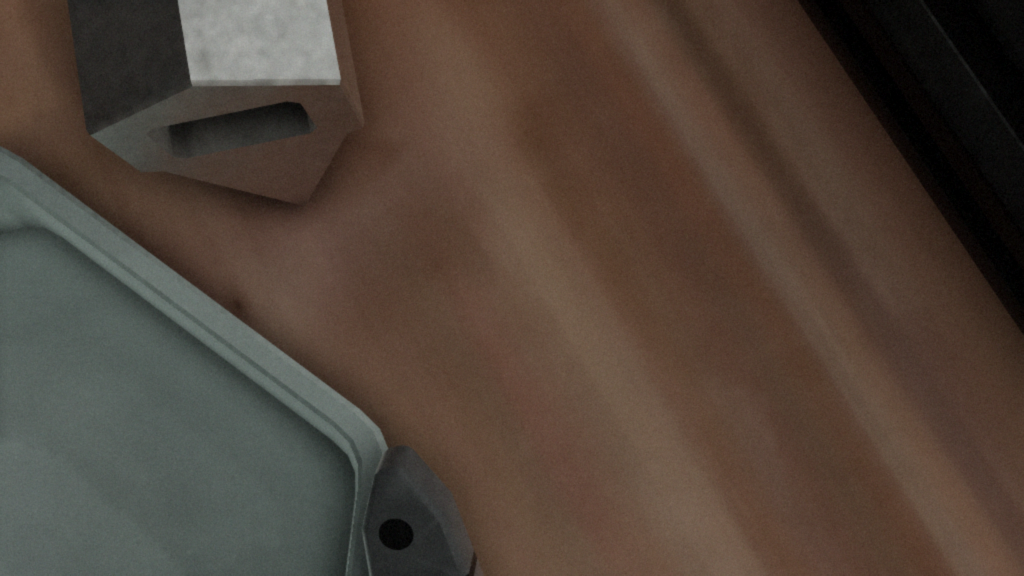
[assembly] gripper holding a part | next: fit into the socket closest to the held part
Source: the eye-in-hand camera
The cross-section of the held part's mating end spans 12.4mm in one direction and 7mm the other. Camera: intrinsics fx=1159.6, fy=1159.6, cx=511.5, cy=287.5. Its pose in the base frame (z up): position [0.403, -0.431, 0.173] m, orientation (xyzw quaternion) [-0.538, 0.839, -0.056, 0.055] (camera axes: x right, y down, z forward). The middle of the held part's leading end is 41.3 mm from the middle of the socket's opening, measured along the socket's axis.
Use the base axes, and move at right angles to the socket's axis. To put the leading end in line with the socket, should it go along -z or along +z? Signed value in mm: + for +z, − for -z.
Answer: +1.0
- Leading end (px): (392, 456)
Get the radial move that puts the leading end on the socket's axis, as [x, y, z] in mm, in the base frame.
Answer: [2.6, 11.1, 1.0]
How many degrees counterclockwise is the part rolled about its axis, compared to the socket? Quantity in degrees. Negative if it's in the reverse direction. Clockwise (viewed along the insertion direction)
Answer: +8
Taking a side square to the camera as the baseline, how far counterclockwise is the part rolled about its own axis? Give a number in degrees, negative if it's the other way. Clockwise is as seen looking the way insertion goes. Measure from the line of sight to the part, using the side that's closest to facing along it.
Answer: +16
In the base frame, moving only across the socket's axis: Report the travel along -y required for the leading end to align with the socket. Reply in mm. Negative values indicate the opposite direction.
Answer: -11.1
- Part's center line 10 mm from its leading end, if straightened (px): (408, 543)
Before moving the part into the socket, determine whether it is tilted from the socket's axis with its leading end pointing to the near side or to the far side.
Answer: Near side
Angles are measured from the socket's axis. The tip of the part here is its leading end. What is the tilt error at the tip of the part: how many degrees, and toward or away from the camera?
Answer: 24° toward the camera
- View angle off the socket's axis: 71°
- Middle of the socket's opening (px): (234, 131)
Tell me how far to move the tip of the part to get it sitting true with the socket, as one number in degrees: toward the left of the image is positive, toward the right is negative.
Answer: -6°
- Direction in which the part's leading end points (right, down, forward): [-0.22, -0.94, -0.27]
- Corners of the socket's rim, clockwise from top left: (141, 131), (297, 99), (319, 131), (177, 160)
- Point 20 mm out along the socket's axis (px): (261, 293)
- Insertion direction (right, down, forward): [-0.20, -0.97, 0.16]
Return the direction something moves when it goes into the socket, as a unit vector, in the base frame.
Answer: [0.97, -0.23, 0.00]
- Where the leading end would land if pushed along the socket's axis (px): (330, 114)
